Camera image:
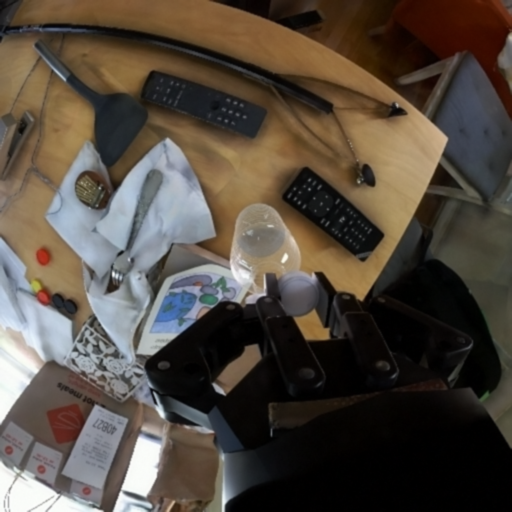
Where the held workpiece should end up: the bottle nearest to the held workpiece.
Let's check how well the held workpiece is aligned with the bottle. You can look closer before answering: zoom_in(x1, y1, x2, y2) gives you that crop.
zoom_in(220, 230, 330, 340)
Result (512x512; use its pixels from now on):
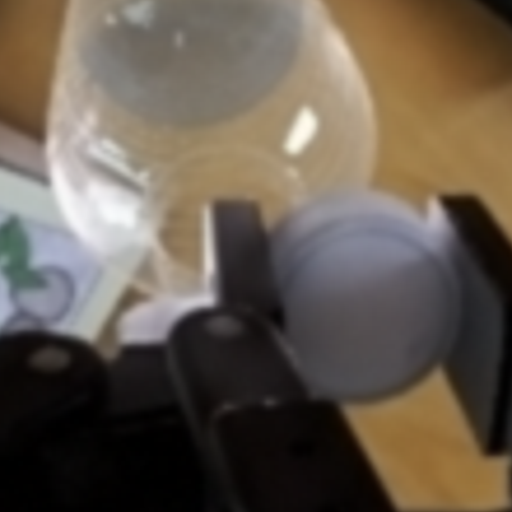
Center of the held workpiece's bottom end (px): (347, 286)
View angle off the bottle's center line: 25°
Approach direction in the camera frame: [-0.03, -0.33, 0.94]
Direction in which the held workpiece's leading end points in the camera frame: [-0.03, -0.20, 0.98]
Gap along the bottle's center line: 27.7 mm
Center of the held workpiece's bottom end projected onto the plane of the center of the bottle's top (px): (318, 206)
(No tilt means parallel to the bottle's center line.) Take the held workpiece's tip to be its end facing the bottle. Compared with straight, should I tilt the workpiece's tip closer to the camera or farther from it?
Closer to the camera.
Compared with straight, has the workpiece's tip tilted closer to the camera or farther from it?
Farther from the camera.
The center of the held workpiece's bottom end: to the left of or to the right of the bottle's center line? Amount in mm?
15.1 mm right
